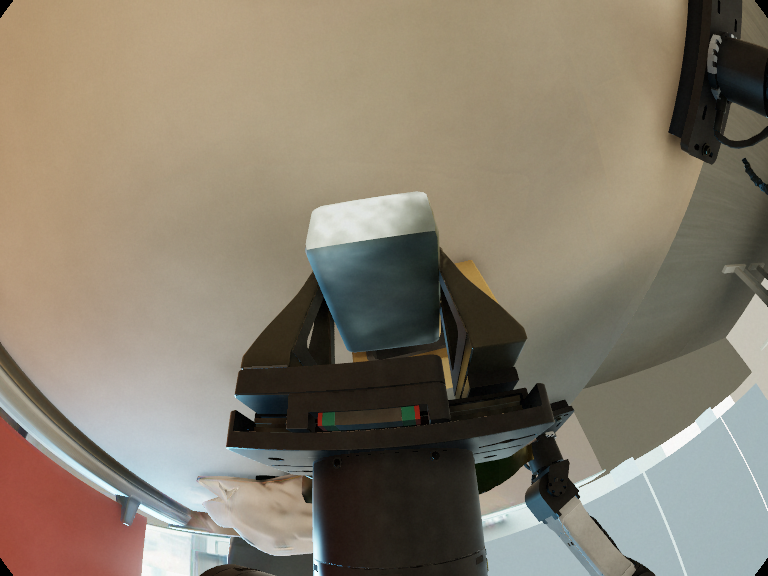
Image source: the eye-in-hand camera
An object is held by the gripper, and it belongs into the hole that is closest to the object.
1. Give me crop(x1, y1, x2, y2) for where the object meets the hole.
crop(270, 140, 590, 460)
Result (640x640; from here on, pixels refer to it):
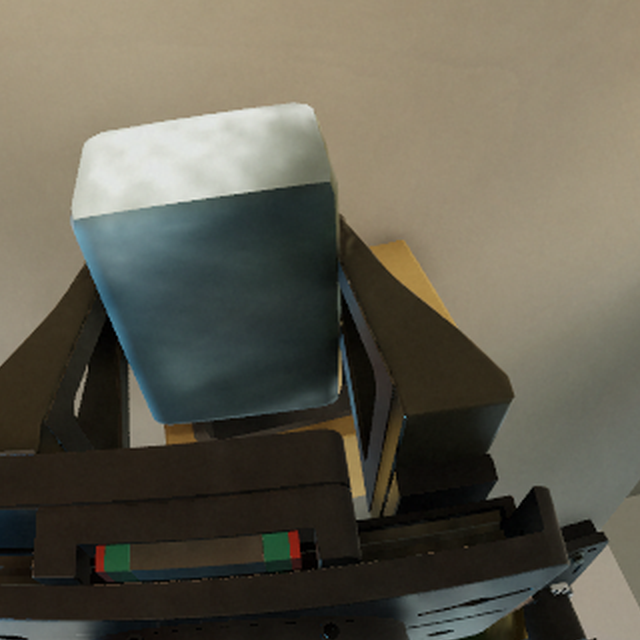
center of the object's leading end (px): [243, 375]
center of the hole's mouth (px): [285, 382]
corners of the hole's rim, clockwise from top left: [195, 365], [352, 328], [383, 400], [207, 443]
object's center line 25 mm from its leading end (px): [232, 323]
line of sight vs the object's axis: 35.4 degrees
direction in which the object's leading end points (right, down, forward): [0.14, 0.66, 0.74]
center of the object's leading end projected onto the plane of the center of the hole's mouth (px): [252, 411]

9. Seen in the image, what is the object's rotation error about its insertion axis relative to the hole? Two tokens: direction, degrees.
clockwise 6.5

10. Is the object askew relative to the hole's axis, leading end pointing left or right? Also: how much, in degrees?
left, 1.1 degrees

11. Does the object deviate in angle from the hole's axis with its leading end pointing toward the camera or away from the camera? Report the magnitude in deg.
away, 7.7 degrees

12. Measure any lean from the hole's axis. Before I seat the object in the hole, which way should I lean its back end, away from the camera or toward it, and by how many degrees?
Away from the camera, by 7.7 degrees.

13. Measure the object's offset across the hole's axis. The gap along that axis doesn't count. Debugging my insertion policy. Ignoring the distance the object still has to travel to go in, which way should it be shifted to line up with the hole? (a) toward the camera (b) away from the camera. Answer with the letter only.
b

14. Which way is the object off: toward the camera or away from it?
Toward the camera, 9.4 mm.
